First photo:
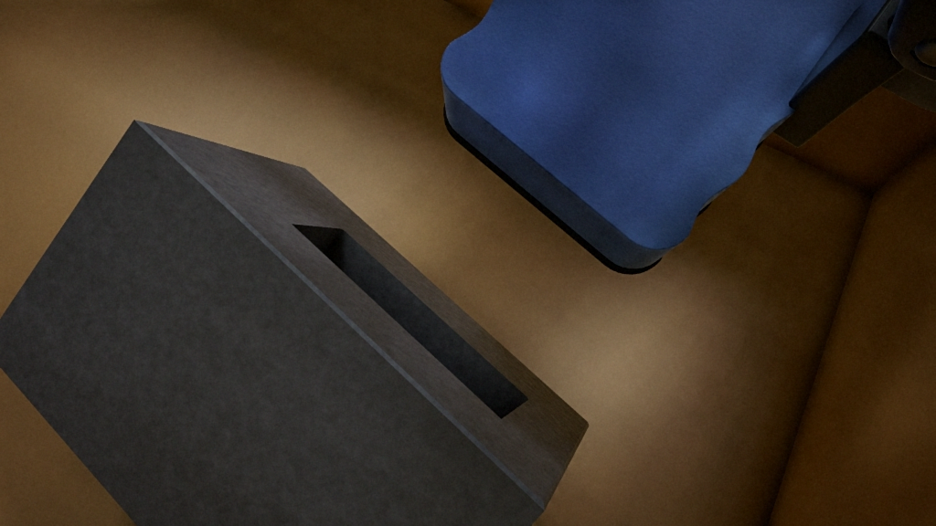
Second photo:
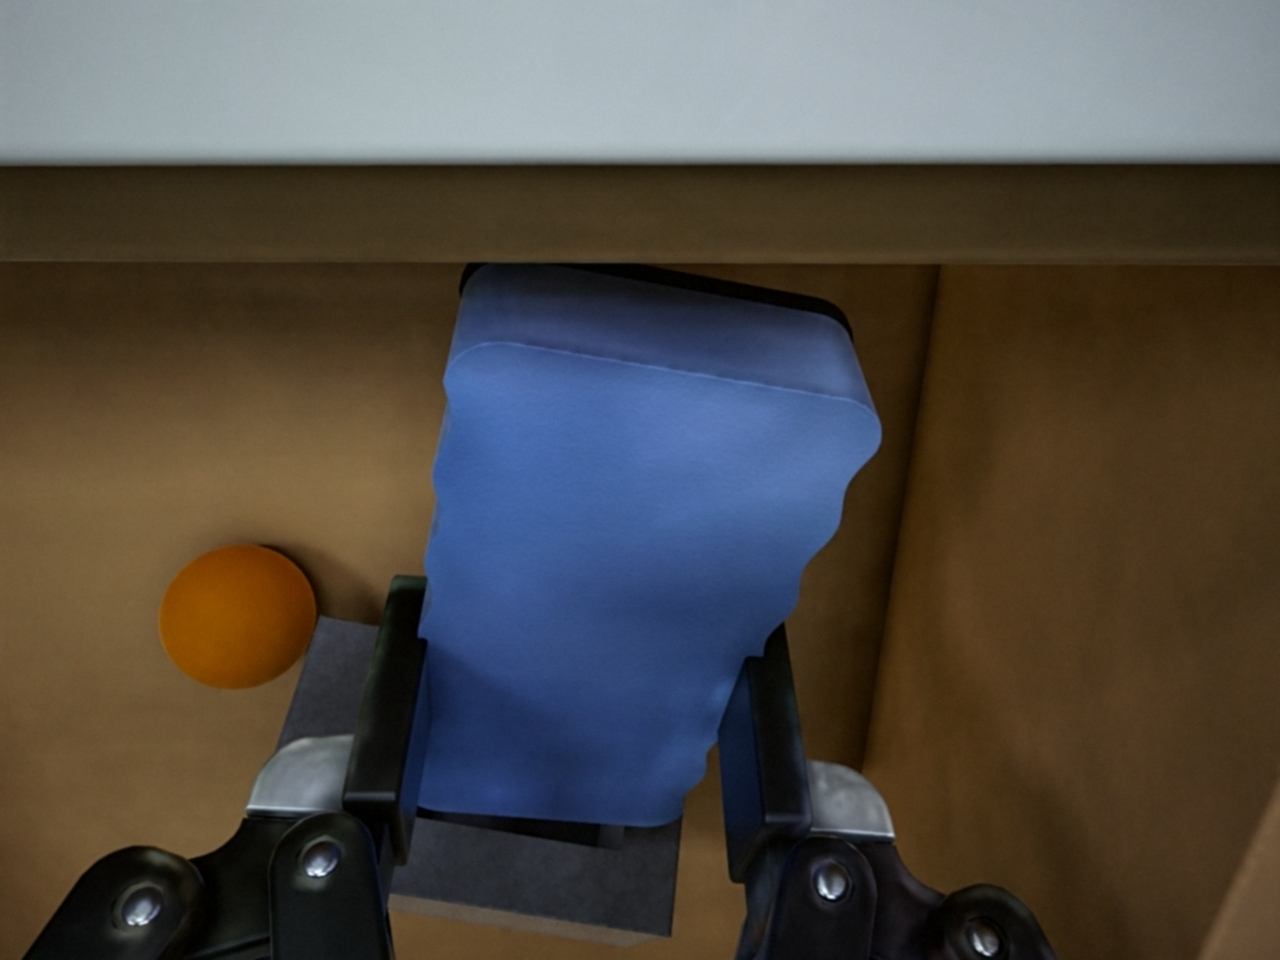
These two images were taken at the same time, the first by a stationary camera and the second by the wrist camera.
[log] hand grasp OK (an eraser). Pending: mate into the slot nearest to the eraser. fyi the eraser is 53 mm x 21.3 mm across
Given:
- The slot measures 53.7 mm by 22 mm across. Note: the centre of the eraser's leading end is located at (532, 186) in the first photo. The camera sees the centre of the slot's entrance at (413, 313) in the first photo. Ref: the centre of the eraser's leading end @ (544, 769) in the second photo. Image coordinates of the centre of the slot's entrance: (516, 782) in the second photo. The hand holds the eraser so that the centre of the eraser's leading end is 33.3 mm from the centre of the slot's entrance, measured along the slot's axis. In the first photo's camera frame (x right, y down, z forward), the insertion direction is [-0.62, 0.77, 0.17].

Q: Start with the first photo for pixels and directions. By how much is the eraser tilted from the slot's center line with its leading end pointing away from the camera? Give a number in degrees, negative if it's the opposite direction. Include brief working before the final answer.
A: If it were straight, the eraser would be seen about 88° from end-on
It's seen about 105° from end-on
Its back end leans 105 - 88 = 17° farther from the camera, so its leading end points closer to the camera
Answer: -17

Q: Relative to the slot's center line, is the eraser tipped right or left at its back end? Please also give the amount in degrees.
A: right, 3°

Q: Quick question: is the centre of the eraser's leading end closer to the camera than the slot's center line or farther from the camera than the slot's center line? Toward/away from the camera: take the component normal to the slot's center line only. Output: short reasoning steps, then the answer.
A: Leading end at (532, 186), slot at (413, 313)
Gap along the axis ≈ 33.3 mm
Pushed straight in, it lands at (419, 326)
Its miss has a component of 5.8 px closer to the camera
Scale that way ≈ 1.46 px/mm
Offset = 5.8 / 1.46 = 4.0 mm
Answer: closer

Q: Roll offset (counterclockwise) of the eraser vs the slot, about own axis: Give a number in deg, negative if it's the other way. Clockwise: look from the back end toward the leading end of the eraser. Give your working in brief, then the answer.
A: Across its leading end, its midline runs from (436, 106) to (633, 270)
Matched to the slot, that would run from (437, 111) to (635, 268)
So it's rolled about 5° counterclockwise
Answer: 5
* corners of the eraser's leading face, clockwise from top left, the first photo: (432, 81), (647, 259), (621, 280), (440, 128)
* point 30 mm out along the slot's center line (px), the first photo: (511, 191)
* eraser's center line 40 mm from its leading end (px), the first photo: (672, 31)
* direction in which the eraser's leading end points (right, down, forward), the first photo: [-0.66, 0.74, -0.12]
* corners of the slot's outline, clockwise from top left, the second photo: (411, 714), (635, 754), (623, 852), (386, 812)
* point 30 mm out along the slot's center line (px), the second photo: (529, 753)
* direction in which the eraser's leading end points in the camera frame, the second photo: [-0.22, 0.72, 0.66]
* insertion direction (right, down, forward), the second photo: [-0.21, 0.48, 0.85]
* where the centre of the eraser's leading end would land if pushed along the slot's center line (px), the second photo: (527, 799)

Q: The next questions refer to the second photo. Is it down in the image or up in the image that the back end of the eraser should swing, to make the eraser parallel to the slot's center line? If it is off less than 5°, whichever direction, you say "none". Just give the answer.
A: down

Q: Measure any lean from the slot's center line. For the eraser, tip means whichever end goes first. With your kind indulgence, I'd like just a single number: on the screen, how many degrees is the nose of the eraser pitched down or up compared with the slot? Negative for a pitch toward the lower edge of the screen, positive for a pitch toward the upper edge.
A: -17°

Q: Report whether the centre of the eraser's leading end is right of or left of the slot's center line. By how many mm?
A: right, 2.9 mm
